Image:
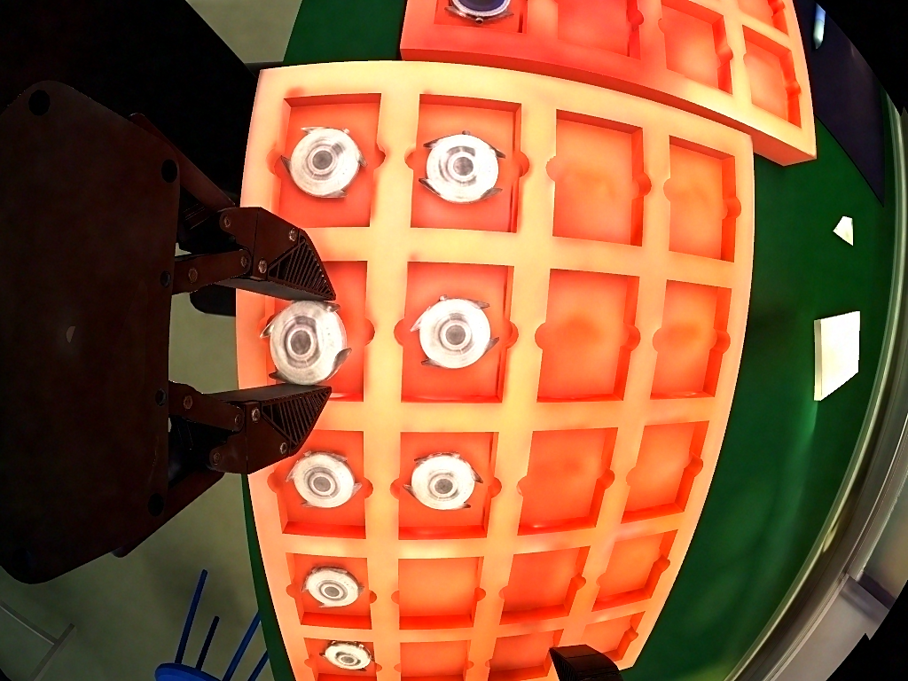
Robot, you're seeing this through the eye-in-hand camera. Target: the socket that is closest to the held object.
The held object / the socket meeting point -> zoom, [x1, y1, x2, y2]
[160, 150, 450, 440]
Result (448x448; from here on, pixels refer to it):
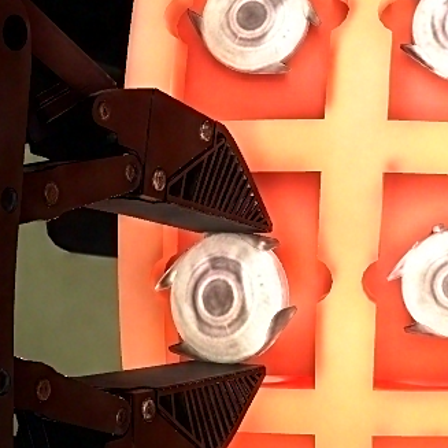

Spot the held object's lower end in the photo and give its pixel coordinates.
x=233, y=298

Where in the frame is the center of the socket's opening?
x=237, y=282

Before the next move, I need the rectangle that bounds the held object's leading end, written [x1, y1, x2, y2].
[181, 234, 291, 362]

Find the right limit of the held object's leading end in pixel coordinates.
x=291, y=297

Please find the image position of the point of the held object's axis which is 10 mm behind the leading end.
x=218, y=297

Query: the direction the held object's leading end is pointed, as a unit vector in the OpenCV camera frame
[0.17, 0.03, 0.99]

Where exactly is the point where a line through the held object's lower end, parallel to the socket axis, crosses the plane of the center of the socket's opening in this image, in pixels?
x=253, y=283

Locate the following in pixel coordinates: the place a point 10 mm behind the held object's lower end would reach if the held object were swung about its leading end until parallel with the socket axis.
x=225, y=304

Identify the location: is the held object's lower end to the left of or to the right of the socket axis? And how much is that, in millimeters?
Right, 6.0 mm

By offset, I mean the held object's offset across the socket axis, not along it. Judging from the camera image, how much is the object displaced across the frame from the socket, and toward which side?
6.0 mm toward the right

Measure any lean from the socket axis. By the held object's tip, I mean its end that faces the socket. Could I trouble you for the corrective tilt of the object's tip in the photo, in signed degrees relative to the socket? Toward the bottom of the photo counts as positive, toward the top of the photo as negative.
-12°

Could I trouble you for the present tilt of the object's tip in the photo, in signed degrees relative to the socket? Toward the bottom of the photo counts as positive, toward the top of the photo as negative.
+12°

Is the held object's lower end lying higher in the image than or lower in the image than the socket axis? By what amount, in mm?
Lower, 0.6 mm

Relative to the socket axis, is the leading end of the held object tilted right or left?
Right

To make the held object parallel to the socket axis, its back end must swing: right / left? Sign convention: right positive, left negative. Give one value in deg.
14
